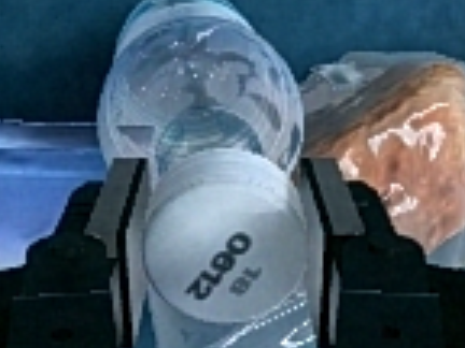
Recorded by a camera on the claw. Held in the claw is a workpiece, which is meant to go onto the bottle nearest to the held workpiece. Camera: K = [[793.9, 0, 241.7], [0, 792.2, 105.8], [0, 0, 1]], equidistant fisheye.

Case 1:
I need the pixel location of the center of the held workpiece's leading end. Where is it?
(224,216)
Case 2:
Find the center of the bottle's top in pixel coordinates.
(214,179)
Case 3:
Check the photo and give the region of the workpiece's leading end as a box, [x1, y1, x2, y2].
[147, 145, 301, 282]
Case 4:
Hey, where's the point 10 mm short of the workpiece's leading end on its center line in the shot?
(224,241)
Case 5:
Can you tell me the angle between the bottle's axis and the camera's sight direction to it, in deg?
20
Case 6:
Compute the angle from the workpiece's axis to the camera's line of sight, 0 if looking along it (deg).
27
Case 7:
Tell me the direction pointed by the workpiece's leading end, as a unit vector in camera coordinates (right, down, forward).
[-0.03, -0.33, 0.94]
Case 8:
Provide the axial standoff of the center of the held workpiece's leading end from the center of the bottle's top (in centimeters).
2.3
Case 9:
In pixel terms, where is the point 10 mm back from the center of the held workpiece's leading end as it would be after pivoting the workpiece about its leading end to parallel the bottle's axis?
(229,237)
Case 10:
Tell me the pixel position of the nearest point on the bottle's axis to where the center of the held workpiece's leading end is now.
(223,218)
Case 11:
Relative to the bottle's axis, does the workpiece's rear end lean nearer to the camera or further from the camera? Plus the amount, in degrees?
4° further
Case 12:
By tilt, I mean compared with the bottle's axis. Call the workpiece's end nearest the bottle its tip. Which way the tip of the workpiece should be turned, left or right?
It should be turned to the left.
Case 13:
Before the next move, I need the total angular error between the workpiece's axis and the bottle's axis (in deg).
7
